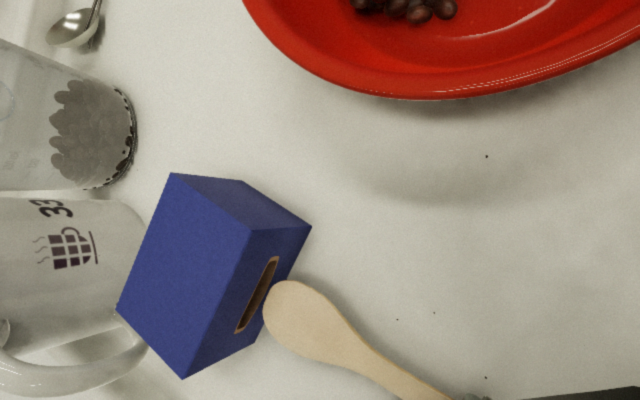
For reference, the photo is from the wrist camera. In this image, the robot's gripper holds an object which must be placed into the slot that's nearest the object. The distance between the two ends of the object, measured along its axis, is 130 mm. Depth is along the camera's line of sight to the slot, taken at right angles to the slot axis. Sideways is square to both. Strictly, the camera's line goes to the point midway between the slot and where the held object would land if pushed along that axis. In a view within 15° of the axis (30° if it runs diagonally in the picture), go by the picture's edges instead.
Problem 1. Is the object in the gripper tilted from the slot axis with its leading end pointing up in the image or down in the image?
down
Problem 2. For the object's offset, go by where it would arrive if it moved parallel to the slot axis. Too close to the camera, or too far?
Too far.
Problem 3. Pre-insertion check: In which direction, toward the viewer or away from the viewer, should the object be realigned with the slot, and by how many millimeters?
Toward the viewer, 4.2 mm
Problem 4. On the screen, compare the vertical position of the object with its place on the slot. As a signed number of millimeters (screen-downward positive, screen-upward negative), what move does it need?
+1.8 mm
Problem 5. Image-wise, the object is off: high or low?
High
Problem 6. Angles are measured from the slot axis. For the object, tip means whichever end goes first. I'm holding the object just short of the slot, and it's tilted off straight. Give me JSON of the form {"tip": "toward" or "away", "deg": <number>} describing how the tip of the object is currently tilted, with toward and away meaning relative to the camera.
{"tip": "toward", "deg": 3}
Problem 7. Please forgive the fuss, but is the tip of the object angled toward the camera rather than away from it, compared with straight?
Yes
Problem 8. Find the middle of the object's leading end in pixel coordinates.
[267, 296]
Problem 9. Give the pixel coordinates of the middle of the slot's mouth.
[258, 294]
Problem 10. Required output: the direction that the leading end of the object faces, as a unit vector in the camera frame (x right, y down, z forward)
[-0.84, -0.43, 0.33]
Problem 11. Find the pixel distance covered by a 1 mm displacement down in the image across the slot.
2.4
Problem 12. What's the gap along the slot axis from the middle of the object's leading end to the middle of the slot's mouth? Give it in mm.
2.0 mm
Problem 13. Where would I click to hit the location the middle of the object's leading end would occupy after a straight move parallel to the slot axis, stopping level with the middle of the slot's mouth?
[264, 293]
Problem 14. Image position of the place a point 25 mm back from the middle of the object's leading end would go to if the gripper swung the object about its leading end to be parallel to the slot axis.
[310, 330]
